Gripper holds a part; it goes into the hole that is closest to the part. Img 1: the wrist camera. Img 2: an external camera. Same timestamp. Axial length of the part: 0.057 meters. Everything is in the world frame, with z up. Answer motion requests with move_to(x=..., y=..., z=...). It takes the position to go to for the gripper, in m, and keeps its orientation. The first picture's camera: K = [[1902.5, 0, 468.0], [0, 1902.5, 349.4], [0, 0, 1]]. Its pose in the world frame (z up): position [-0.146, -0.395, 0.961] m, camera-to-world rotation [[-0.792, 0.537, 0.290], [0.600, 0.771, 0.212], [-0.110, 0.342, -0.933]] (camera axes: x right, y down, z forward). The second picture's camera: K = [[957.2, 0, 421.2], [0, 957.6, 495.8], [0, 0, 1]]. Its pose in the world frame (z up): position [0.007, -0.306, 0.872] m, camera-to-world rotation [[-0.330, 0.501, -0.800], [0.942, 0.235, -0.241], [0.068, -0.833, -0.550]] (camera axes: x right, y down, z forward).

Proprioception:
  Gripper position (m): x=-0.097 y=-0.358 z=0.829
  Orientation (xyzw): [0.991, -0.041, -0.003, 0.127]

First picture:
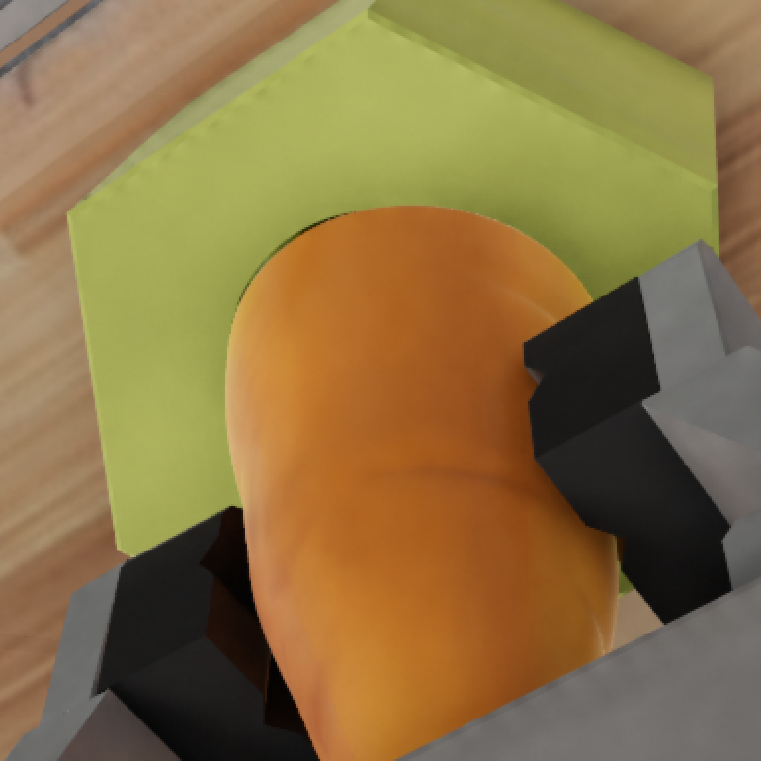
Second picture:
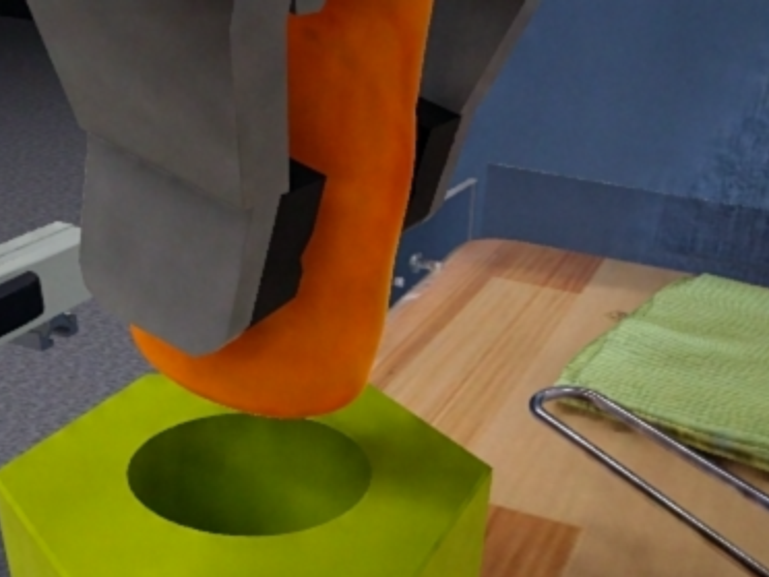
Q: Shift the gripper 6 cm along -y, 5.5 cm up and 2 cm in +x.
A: move_to(x=-0.077, y=-0.418, z=0.884)
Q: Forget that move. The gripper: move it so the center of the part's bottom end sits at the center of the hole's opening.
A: move_to(x=-0.090, y=-0.355, z=0.815)
